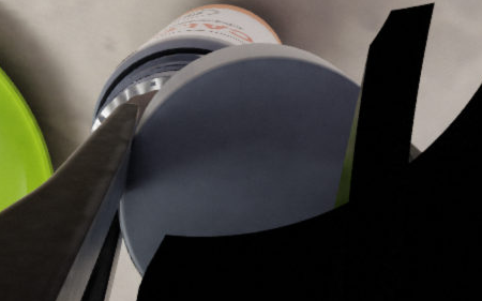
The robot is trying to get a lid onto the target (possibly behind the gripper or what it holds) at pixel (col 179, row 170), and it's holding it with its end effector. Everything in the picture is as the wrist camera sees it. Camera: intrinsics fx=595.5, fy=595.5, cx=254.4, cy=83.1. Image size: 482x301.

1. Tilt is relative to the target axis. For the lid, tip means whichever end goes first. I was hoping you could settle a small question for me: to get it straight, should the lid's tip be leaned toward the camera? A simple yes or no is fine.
Yes
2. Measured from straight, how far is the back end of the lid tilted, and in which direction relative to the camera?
5°, toward the camera
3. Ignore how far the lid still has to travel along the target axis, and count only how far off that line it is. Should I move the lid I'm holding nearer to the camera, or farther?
I should move it farther.
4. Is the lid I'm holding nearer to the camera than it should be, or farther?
It's nearer than it should be.
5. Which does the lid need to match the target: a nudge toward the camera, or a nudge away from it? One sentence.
It needs a nudge away from the camera.
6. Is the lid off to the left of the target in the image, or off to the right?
It's off to the right.
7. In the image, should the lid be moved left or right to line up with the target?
Left
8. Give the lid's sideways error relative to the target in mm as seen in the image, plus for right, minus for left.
+16 mm
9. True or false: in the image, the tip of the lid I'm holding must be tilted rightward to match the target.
True
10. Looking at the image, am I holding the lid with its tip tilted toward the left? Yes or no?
Yes
